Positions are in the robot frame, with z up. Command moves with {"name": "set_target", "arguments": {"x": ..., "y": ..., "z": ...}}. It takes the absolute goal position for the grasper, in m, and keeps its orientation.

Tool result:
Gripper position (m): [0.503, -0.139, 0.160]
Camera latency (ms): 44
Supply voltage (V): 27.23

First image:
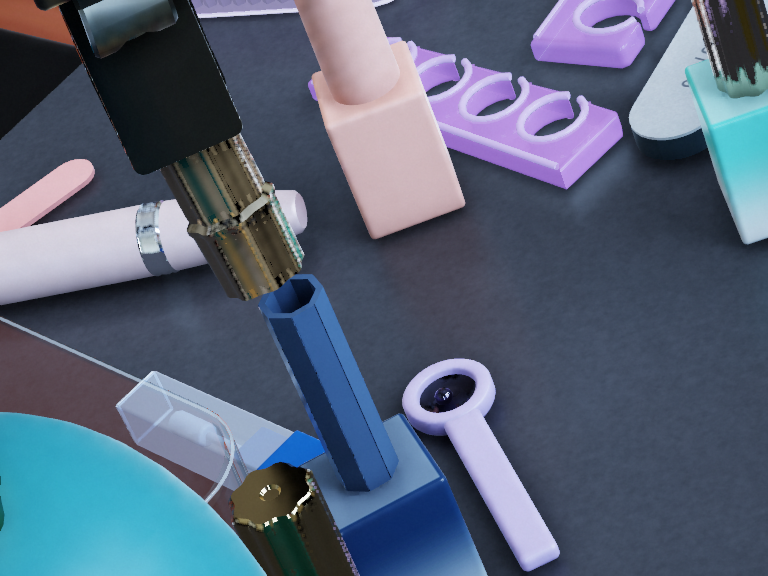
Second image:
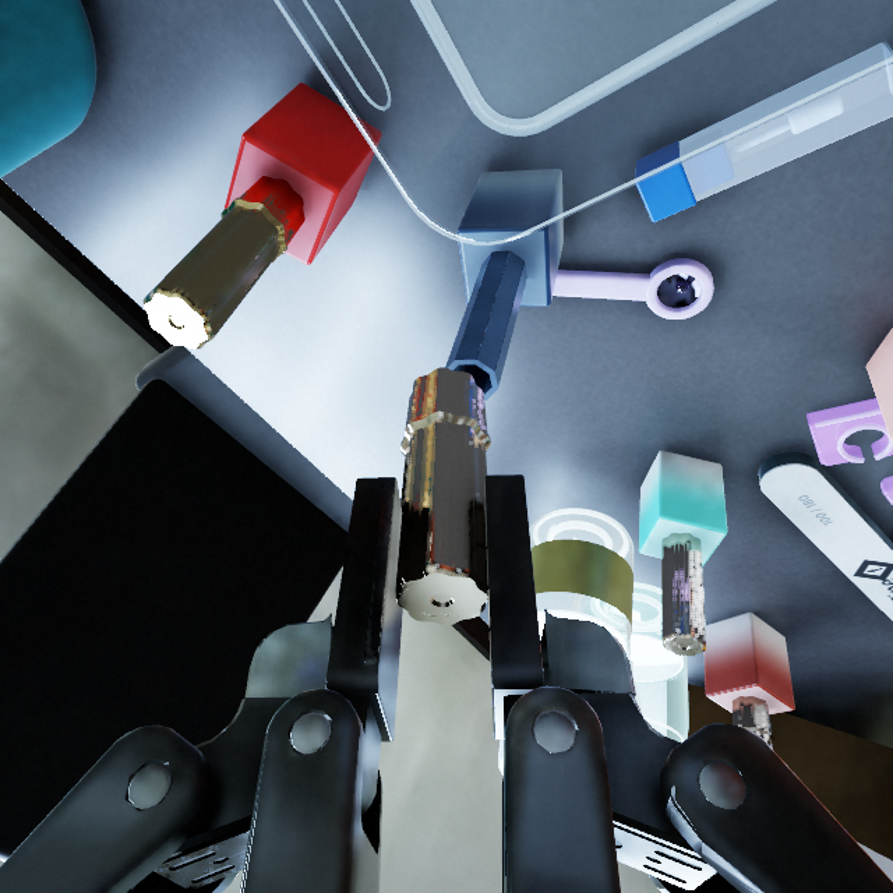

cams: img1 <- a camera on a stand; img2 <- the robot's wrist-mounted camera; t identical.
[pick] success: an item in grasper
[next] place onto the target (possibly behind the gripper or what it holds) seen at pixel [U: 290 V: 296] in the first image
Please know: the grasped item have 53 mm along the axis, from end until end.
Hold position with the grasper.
{"name": "set_target", "arguments": {"x": 0.503, "y": -0.139, "z": 0.160}}
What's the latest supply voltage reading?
27.23 V
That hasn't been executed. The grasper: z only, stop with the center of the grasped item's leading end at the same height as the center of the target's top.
{"name": "set_target", "arguments": {"x": 0.503, "y": -0.139, "z": 0.150}}
